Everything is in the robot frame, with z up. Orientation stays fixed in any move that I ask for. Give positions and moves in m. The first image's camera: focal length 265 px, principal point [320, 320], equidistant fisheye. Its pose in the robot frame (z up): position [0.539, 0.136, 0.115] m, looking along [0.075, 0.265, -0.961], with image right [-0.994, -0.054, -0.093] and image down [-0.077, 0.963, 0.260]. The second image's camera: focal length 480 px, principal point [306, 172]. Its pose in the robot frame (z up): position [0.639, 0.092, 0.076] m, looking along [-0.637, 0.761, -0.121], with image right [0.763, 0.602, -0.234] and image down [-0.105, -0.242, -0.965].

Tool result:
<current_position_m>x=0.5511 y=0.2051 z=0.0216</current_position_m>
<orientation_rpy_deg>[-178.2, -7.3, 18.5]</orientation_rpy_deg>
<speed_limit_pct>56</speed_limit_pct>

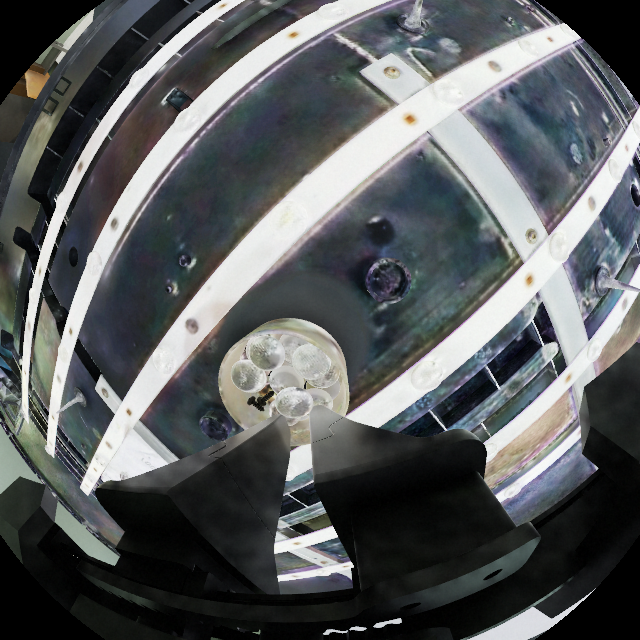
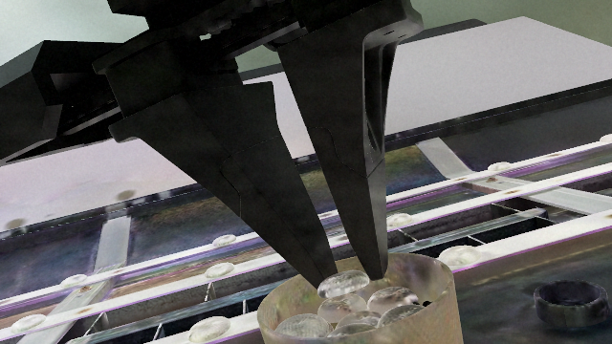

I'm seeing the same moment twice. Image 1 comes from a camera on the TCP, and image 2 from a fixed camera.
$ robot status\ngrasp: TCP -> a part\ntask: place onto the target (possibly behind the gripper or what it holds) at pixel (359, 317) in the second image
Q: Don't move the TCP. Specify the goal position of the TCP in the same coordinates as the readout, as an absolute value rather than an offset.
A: x=0.5511 y=0.2051 z=0.0216
